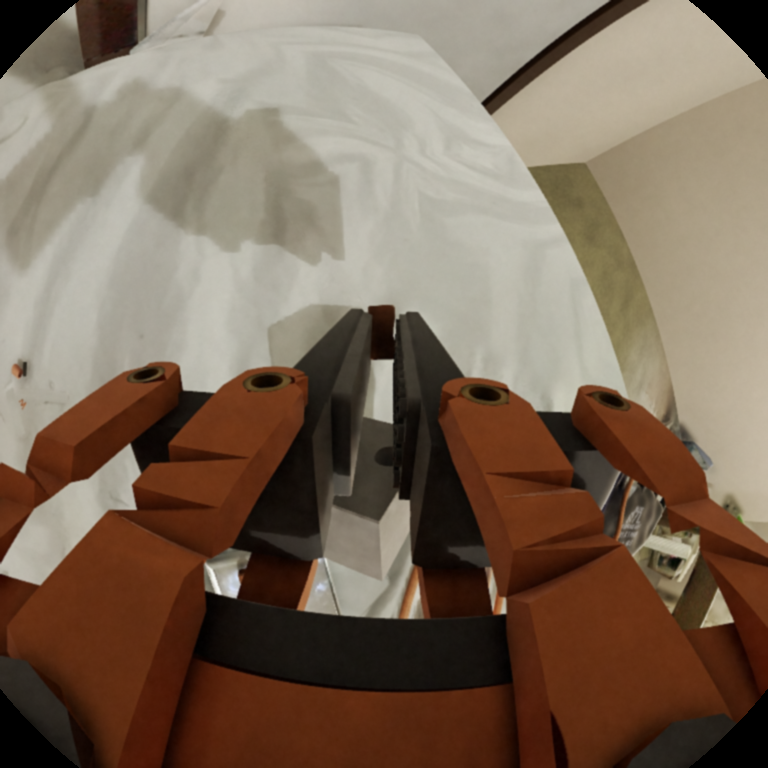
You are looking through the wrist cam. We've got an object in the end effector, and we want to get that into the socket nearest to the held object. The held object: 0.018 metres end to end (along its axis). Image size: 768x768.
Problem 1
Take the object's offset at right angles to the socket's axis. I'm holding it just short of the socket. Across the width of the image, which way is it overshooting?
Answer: To the left.
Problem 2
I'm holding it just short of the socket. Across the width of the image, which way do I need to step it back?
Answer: To the right.
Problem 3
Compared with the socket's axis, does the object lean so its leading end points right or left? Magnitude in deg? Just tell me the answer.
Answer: 0 degrees
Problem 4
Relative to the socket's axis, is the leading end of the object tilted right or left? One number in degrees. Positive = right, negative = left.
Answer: 0
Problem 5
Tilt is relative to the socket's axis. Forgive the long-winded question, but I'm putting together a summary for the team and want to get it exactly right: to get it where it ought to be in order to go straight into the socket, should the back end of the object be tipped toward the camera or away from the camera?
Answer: Toward
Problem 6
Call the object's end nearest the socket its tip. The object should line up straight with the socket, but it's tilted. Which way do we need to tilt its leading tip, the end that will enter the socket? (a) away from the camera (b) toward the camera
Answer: a
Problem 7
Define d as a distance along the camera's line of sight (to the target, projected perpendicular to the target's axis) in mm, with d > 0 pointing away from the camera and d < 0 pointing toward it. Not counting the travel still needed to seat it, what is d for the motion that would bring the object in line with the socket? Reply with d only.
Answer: -9.1
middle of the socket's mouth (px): (390,456)
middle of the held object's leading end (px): (383,360)
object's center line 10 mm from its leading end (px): (382,329)
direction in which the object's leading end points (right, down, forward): [0.03, 0.98, 0.21]
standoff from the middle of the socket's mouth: 32.3 mm
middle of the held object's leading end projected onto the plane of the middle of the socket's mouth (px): (385,440)
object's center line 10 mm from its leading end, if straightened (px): (382,330)
